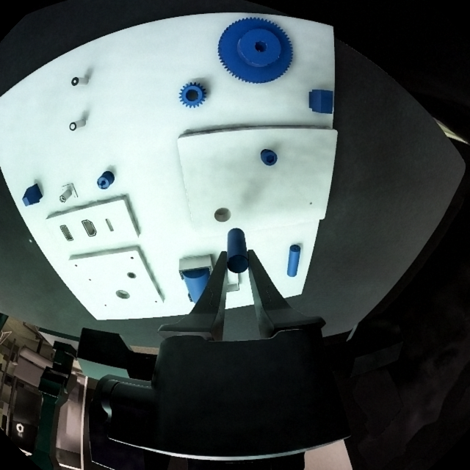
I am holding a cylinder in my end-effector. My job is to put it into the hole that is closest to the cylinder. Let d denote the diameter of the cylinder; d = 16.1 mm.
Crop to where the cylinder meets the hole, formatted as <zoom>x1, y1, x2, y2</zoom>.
<zoom>200, 180, 300, 280</zoom>
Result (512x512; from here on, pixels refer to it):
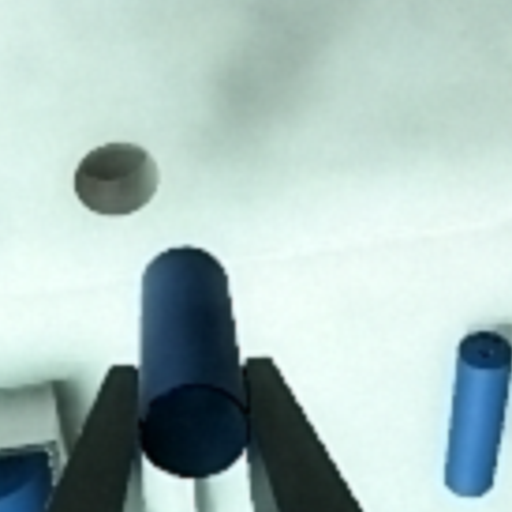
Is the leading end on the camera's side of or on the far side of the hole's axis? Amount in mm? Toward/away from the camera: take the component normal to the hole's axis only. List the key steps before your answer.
Leading end at (184, 285), hole at (117, 180)
Gap along the axis ≈ 25.4 mm
Pushed straight in, it lands at (164, 209)
Its miss has a component of 39.2 px away from the camera
Scale that way ≈ 4.23 px/mm
Offset = 39.2 / 4.23 = 9.3 mm
So: Far side, 9.3 mm
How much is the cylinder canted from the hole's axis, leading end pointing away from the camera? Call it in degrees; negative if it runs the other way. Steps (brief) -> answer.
If it were straight, the cylinder would be seen about 39° from end-on
It's seen about 25° from end-on
Its rear end leans 39 - 25 = 14° towards the camera, so its leading end points away from the camera
So: 14
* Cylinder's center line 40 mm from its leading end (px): (192, 400)
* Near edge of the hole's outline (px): (108, 143)
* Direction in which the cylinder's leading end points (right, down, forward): [-0.02, -0.42, 0.91]
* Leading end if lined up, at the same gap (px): (133, 256)
